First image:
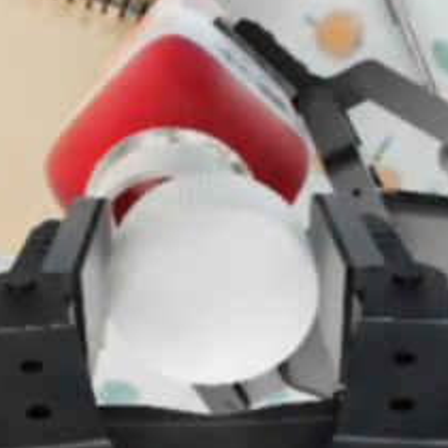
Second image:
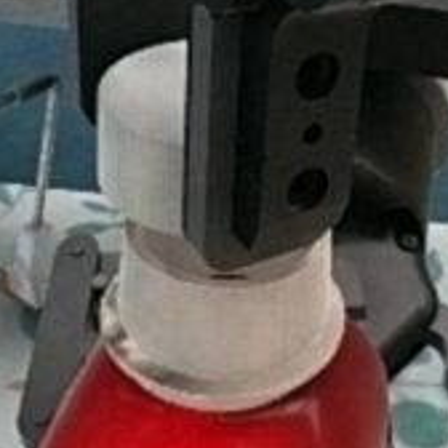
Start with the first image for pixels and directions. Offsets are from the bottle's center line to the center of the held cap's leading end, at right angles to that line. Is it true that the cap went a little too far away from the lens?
Yes

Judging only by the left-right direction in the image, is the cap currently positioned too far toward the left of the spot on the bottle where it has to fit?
No

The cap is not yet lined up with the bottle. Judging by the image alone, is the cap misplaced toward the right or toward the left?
Toward the right

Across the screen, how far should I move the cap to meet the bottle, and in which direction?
9.0 mm to the left
